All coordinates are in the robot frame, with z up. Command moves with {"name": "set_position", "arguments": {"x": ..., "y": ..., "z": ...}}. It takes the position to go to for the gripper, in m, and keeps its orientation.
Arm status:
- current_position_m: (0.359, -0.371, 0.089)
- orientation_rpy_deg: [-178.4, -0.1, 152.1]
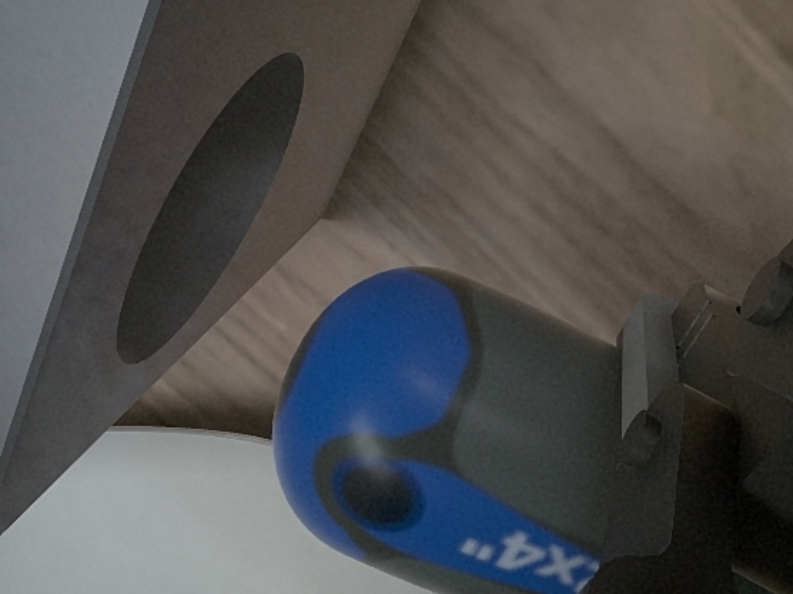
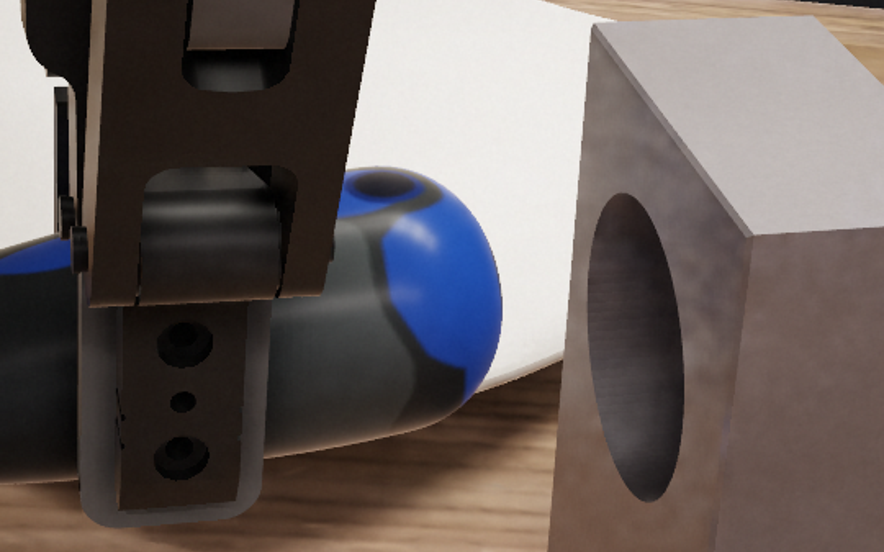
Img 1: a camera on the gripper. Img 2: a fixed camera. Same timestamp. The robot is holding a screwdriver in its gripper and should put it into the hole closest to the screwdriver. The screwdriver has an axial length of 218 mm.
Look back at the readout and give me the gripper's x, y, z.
(0.359, -0.371, 0.089)
